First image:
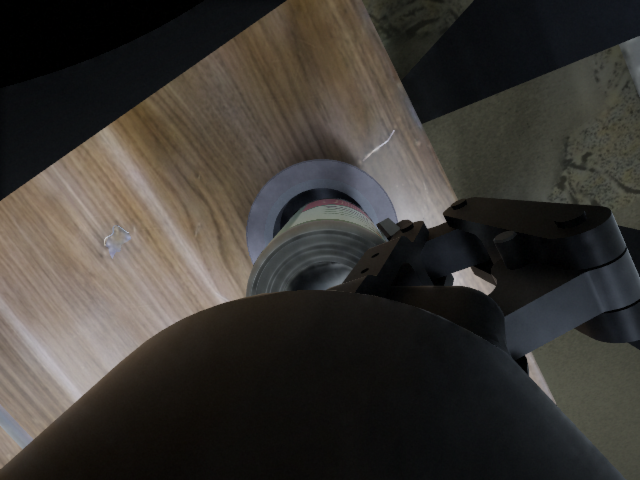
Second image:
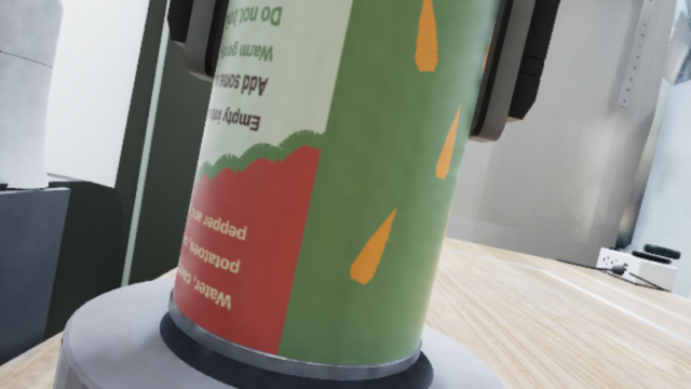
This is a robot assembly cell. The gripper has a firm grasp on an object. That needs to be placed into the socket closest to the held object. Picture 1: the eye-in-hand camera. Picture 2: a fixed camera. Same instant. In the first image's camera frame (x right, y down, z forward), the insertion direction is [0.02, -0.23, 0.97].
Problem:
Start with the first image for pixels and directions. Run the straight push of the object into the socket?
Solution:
Not yet. Move the object 5 mm left and 5 mm up in the image. Then guide it straight in.

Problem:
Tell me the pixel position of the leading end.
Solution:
[330, 246]

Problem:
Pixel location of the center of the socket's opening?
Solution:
[322, 237]

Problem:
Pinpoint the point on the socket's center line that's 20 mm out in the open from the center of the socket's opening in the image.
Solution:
[321, 245]

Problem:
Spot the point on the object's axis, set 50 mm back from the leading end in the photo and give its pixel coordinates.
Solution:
[329, 267]

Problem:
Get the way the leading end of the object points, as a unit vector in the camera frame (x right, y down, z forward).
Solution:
[0.04, -0.21, 0.98]

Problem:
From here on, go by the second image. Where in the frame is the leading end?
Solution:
[297, 318]

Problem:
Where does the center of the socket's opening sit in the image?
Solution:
[300, 337]

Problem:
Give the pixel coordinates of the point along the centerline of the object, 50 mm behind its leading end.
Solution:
[337, 134]

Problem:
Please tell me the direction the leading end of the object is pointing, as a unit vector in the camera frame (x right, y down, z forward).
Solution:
[-0.21, 0.97, 0.07]

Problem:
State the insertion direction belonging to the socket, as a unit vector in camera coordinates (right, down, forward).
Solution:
[-0.21, 0.98, 0.05]

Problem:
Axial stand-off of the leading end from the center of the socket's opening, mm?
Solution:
2 mm

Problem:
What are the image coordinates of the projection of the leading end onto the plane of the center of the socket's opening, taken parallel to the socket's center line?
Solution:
[295, 326]

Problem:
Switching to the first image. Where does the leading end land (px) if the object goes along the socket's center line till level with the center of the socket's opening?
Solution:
[330, 245]
